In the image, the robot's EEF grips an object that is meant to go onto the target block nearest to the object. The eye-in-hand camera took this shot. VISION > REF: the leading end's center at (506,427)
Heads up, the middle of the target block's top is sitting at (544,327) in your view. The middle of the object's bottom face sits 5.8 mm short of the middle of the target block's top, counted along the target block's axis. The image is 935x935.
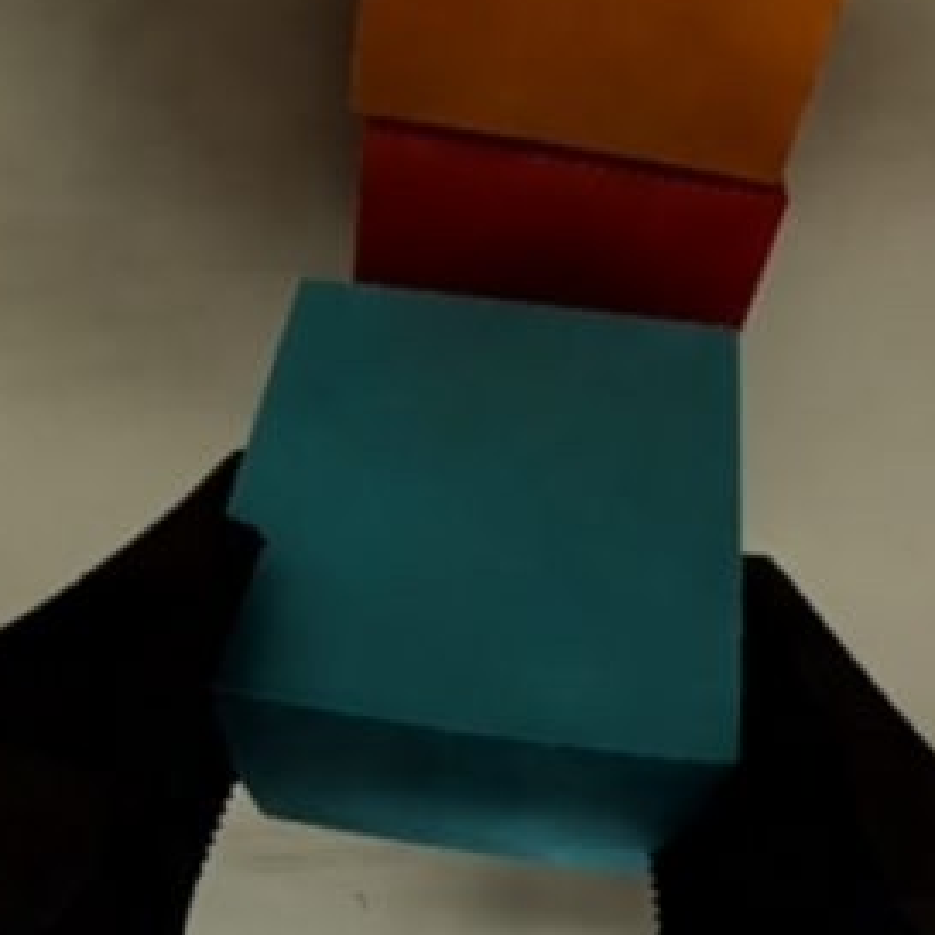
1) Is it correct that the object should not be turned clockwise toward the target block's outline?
No
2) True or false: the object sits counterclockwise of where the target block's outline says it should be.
True.
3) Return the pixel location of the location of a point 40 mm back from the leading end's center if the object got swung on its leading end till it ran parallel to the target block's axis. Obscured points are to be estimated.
(467,780)
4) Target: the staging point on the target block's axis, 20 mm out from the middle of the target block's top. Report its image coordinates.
(532,474)
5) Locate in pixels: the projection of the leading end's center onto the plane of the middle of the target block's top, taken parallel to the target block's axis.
(510,388)
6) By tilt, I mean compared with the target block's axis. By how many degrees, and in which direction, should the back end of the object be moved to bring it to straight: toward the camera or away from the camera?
10°, toward the camera
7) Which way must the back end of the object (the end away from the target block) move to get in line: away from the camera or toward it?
Toward it
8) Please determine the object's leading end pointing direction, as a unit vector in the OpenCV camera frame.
[0.11, -0.78, 0.62]
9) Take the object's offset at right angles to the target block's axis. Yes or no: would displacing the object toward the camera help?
Yes
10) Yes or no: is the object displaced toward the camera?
No
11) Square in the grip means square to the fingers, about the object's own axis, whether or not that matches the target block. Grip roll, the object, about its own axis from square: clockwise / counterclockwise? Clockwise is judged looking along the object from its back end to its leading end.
Counterclockwise
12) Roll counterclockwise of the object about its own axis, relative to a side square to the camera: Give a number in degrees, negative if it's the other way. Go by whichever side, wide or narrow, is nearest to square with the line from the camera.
+2
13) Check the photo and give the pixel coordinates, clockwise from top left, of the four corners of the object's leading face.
(295,273), (740,326), (669,542), (332,501)
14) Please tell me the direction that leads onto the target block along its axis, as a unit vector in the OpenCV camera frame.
[0.07, -0.67, 0.74]
